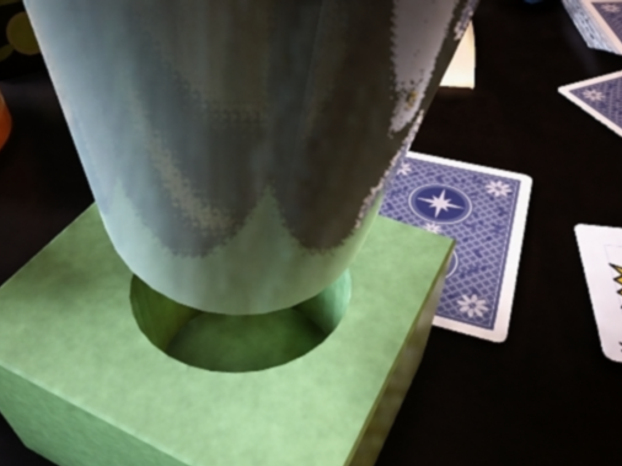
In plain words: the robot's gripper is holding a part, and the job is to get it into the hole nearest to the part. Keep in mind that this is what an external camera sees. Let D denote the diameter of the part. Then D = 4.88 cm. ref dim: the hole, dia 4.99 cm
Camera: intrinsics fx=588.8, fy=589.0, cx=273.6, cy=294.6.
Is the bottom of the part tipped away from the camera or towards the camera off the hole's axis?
Away
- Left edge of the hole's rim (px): (129, 289)
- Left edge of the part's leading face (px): (99, 193)
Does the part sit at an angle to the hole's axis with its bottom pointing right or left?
Left
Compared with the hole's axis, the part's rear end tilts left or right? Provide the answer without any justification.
Right
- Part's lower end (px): (239, 188)
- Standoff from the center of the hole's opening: 3.13 cm
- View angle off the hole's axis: 43 deg
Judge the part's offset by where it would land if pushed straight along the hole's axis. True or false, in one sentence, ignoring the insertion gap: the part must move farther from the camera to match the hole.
True, it must move farther from the camera.
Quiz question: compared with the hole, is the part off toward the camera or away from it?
Toward it
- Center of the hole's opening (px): (240, 280)
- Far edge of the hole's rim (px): (234, 208)
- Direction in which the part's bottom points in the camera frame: [-0.08, 0.39, 0.92]
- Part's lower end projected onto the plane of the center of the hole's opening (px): (248, 300)
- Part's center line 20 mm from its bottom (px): (243, 114)
